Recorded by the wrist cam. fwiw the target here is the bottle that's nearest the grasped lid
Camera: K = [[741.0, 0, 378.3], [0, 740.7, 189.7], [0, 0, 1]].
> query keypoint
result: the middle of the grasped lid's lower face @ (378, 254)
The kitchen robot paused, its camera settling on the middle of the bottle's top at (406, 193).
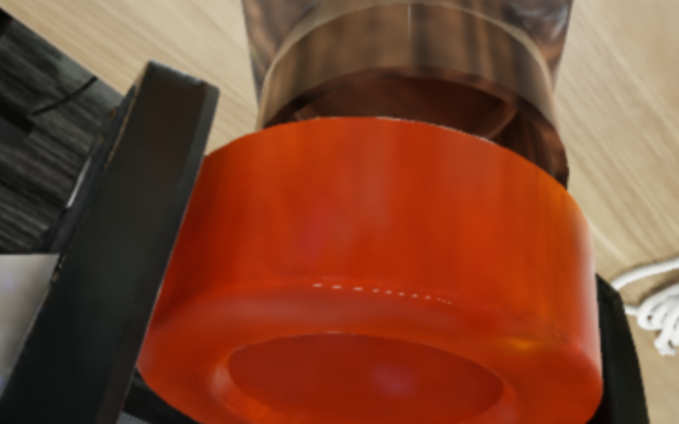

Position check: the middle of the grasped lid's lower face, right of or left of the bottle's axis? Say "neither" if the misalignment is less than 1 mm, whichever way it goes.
Left
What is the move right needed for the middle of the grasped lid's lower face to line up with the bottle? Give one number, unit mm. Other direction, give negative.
3.1
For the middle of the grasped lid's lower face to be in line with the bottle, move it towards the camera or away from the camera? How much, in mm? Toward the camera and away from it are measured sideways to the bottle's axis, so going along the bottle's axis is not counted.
0.5 mm away
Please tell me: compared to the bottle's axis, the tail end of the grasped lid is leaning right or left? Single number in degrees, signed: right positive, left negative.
-4
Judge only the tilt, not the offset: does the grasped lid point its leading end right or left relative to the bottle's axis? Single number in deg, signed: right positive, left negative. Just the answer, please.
4
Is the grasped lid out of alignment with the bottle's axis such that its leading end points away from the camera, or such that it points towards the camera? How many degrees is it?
7° towards
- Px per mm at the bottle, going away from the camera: 5.8
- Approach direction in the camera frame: [0.02, -0.73, 0.68]
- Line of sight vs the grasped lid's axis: 58°
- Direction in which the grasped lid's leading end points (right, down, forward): [0.08, -0.80, 0.59]
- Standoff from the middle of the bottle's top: 9.5 mm
